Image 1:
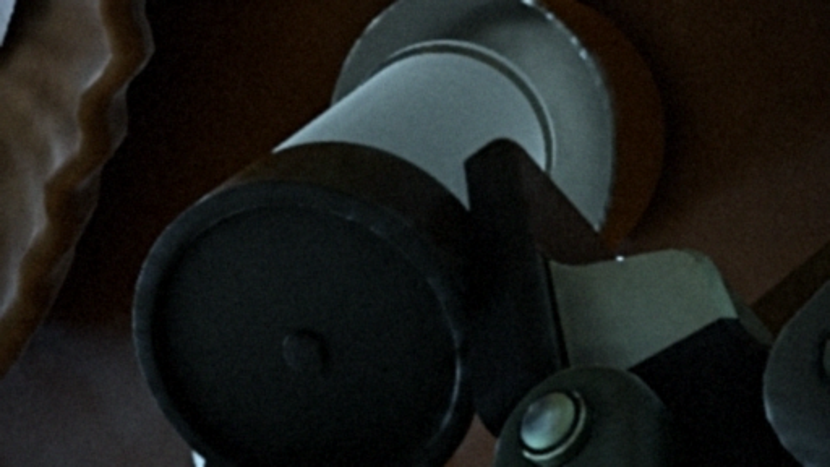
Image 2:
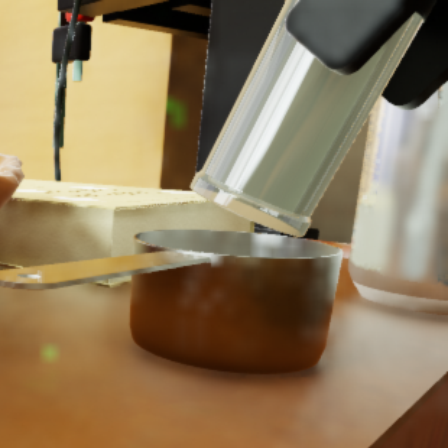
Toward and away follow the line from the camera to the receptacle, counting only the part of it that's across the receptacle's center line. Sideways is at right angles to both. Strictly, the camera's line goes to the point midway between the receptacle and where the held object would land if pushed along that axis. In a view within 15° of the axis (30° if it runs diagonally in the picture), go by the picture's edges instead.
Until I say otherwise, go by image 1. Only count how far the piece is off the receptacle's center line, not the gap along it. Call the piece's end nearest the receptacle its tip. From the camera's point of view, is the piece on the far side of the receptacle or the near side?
The near side
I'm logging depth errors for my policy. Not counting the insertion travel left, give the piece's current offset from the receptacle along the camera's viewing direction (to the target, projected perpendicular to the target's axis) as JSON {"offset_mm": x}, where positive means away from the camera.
{"offset_mm": -3.4}
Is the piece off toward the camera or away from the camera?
toward the camera
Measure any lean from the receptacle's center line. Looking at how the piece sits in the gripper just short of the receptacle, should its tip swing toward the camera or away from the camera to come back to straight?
Its tip should swing 17° toward the camera.
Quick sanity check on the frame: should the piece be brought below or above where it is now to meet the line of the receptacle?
Below
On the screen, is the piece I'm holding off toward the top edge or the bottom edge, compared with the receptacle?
top
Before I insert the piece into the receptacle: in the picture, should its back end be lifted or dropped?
Lifted
